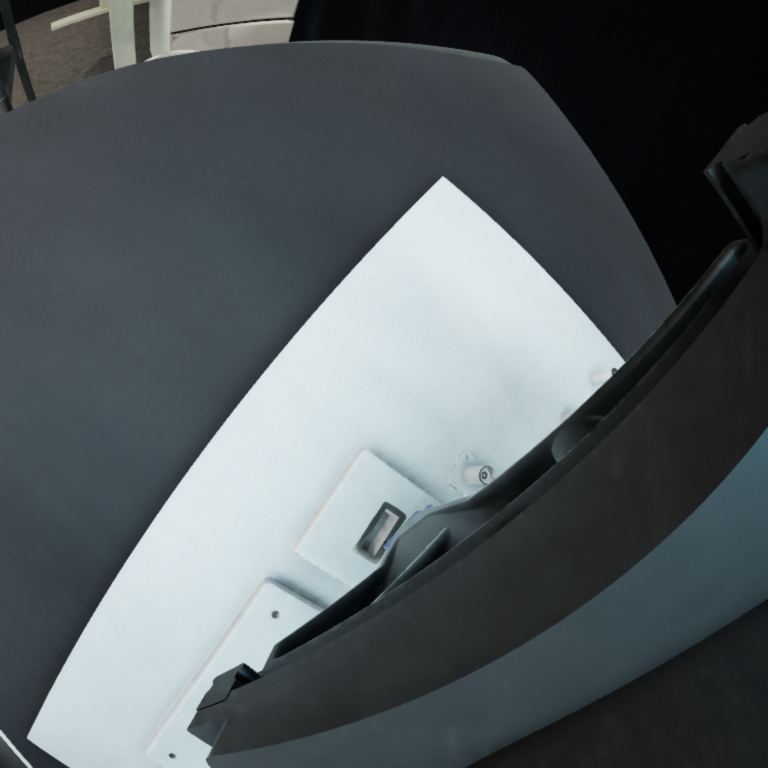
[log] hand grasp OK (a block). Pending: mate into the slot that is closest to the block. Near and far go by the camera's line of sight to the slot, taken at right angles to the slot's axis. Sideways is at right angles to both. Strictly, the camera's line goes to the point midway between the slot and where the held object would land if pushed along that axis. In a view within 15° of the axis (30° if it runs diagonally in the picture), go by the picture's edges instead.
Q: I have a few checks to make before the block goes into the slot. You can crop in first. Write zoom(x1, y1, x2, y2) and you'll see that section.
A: zoom(340, 480, 450, 590)
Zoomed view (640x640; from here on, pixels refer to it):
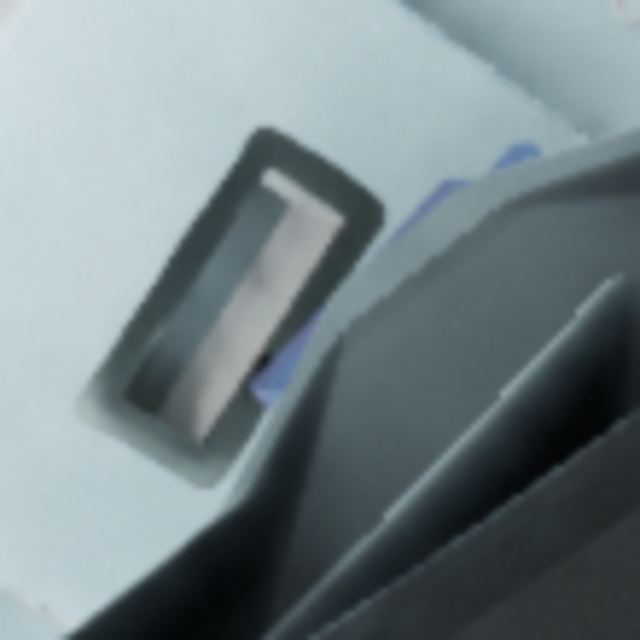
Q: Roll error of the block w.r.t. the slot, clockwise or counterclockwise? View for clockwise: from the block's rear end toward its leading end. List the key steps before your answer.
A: Across its leading end, its midline runs from [282, 422] to [476, 214]
Matched to the slot, that would run from [308, 443] to [451, 193]
So it's rolled about 14° clockwise
Answer: Clockwise
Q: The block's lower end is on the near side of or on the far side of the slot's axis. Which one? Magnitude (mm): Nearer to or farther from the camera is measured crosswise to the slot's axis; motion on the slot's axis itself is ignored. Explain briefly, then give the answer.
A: Leading end at [381, 317], slot at [236, 307]
Gap along the axis ≈ 17.2 mm
Pushed straight in, it lands at [279, 279]
Its miss has a component of 28.2 px to the far side
Scale that way ≈ 13.23 px/mm
Offset = 28.2 / 13.23 = 2.1 mm
Answer: Far side, 2.1 mm
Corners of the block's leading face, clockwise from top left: [443, 178], [508, 250], [317, 458], [247, 385]
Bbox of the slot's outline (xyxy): [118, 163, 351, 450]
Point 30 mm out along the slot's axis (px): [423, 386]
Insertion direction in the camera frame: [-0.36, 0.19, 0.91]
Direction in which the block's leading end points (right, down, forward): [-0.36, 0.30, 0.88]
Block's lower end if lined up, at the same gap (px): [335, 349]
